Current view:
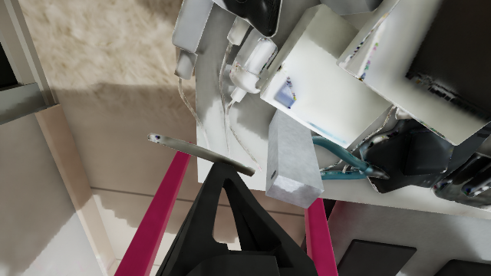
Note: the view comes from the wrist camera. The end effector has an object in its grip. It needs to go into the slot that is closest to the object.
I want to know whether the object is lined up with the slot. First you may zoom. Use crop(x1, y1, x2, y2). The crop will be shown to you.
crop(190, 140, 290, 240)
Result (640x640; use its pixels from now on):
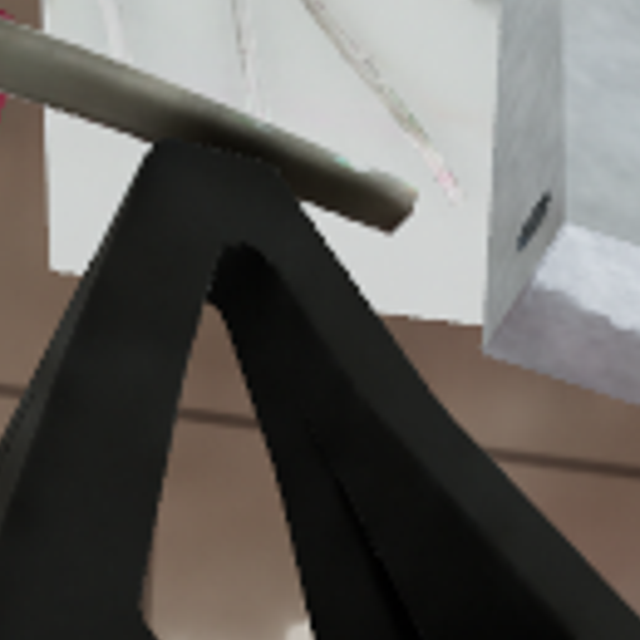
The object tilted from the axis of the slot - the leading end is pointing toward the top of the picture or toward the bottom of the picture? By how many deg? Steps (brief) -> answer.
Leading end at (412, 213)
30 mm back along its center line: (160, 122)
If it were straight, that would be at (157, 128)
The difference has a component of 7.5 px toward the top of the picture
At about 9.26 px/mm, that's 7.5 / 9.26 = 0.8 mm
Its rear end leans asin(0.8 / 30) = 2° that way, so its leading end points toward the bottom of the picture
Answer: 2° down
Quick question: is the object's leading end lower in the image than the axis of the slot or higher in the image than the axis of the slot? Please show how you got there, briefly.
Leading end at (412, 213), slot at (533, 221)
Gap along the axis ≈ 14.3 mm
Pushed straight in, it lands at (529, 253)
Its miss has a component of 30.8 px toward the bottom of the picture
Scale that way ≈ 8.83 px/mm
Offset = 30.8 / 8.83 = 3.5 mm
Answer: lower
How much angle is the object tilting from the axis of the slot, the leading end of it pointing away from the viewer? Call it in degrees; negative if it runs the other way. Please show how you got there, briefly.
If it were straight, the object would be seen about 79° from end-on
It's seen about 75° from end-on
Its rear end leans 79 - 75 = 4° toward the viewer, so its leading end points away from the viewer
Answer: 4
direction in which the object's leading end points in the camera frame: [0.92, 0.36, 0.17]
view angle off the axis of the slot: 74°
